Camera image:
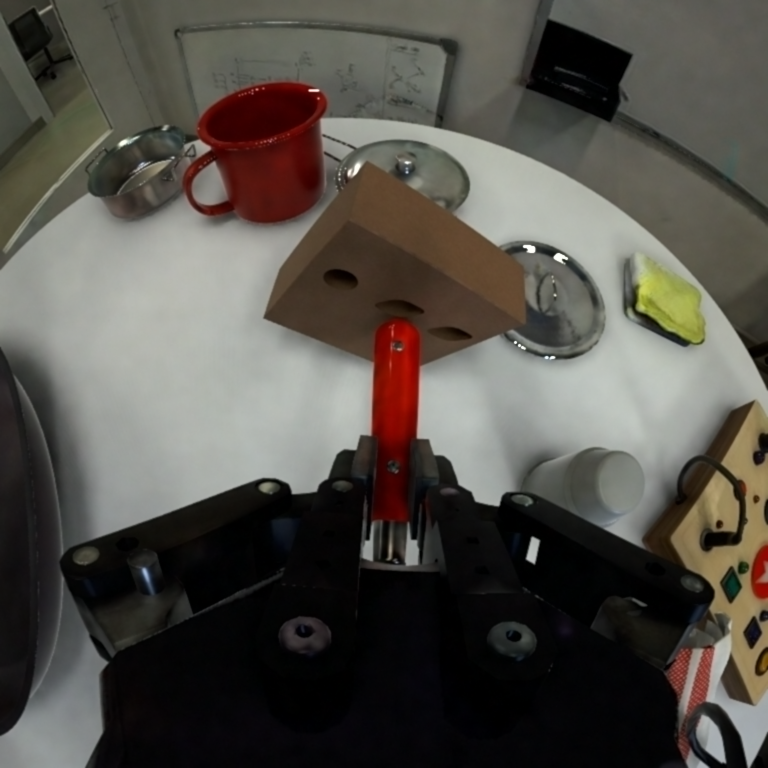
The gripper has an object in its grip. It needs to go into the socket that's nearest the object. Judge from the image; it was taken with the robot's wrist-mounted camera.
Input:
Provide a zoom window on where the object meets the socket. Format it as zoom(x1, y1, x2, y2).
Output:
zoom(300, 240, 510, 450)
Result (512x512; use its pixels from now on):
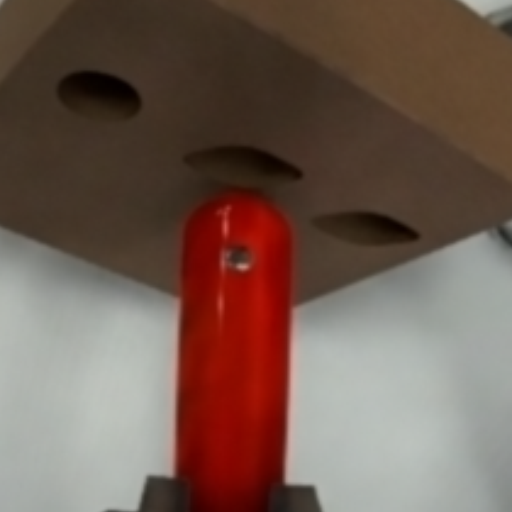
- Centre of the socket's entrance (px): (242, 166)
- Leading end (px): (239, 198)
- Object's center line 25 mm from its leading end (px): (235, 318)
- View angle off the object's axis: 54°
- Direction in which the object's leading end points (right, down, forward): [0.05, -0.89, 0.45]
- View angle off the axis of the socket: 58°
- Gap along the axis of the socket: 1.4 mm
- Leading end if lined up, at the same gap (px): (241, 173)
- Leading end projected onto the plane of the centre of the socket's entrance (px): (240, 192)
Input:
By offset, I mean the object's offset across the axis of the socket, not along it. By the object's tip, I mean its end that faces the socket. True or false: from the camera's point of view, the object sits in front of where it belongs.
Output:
False
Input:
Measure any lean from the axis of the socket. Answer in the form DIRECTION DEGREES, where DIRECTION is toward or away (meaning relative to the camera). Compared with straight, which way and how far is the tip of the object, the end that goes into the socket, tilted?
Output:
away 6
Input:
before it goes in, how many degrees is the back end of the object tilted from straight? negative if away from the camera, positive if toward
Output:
+6°
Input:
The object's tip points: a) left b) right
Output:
a
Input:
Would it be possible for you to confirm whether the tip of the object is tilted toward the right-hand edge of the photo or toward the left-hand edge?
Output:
It is tilted toward the left-hand edge.
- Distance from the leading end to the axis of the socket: 8.8 mm
